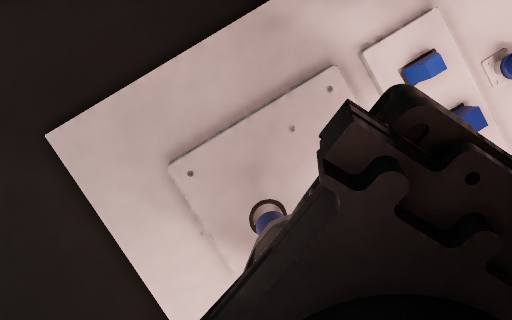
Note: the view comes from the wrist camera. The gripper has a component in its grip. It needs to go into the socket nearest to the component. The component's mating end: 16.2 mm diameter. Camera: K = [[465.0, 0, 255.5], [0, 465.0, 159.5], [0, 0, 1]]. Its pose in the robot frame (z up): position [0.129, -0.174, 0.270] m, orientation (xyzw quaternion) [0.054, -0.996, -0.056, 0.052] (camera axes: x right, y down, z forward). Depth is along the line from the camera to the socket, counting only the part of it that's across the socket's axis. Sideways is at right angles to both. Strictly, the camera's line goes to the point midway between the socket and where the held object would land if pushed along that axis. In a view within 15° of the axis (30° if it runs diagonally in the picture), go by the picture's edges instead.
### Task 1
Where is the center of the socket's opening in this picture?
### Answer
[268, 218]
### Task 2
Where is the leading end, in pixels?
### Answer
[272, 226]
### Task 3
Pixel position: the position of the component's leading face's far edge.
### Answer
[279, 240]
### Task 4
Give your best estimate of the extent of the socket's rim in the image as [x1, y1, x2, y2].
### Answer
[253, 203, 283, 233]
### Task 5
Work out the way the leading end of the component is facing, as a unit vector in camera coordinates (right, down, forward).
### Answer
[-0.12, -0.18, 0.98]
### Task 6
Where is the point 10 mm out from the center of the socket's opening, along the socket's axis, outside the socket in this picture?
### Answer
[270, 222]
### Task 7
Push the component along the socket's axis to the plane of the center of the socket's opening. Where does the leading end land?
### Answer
[264, 211]
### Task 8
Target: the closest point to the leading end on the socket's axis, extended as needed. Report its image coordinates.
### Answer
[276, 233]
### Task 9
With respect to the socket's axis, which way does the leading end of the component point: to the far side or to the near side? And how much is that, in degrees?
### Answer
Unclear from this view: somewhere between 26° to the near side and 4° to the far side. I'd look again from closer, or from another side.
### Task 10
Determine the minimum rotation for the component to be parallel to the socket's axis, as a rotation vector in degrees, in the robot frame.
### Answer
[4, 2, 0]
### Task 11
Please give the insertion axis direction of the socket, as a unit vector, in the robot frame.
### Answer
[0.00, 0.00, -1.00]
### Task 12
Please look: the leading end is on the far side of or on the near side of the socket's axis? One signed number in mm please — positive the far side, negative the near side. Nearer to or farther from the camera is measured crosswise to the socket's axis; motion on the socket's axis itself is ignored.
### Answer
-4.5
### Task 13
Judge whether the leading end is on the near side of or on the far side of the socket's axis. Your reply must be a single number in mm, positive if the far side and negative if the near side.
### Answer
-4.5
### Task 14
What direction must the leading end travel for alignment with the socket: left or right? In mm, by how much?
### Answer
Right, 0.2 mm
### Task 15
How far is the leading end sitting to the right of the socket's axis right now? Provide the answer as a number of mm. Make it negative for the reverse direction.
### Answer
-0.2
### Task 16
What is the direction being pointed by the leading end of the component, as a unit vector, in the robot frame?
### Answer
[0.03, -0.06, -1.00]
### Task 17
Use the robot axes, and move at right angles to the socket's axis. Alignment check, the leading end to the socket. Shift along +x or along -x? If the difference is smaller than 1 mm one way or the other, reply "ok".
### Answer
-x
